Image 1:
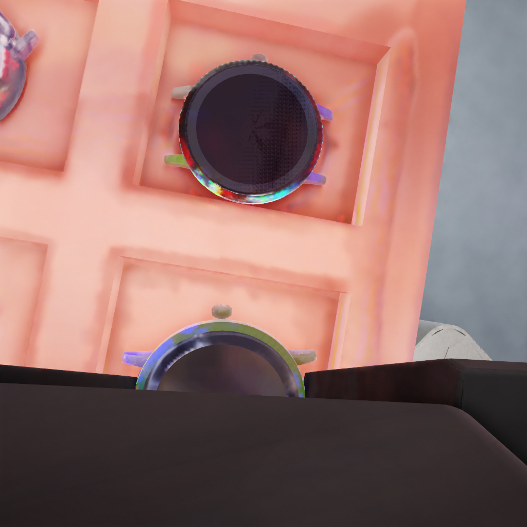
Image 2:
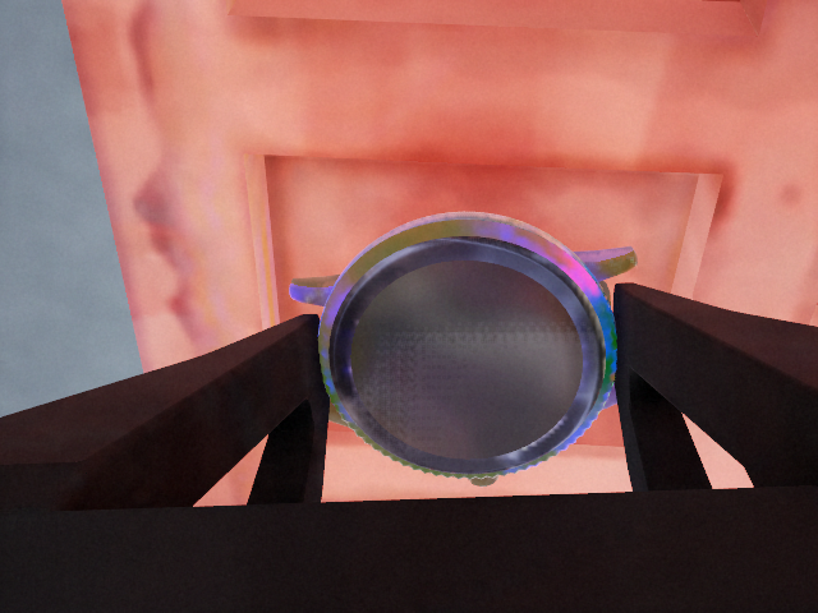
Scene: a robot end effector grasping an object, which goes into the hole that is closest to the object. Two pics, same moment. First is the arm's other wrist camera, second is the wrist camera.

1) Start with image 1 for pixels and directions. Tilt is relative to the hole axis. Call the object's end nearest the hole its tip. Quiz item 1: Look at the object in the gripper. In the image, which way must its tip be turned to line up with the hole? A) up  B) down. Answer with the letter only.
B
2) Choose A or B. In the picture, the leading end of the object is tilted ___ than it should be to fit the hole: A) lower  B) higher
B
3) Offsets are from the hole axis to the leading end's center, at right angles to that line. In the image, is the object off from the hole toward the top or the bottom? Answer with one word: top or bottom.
bottom
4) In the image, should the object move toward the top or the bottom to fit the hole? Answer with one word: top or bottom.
top
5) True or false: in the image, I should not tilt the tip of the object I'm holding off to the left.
False
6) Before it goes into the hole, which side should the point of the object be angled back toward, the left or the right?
It should be angled back toward the left.
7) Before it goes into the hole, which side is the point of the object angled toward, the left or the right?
It's angled toward the right.
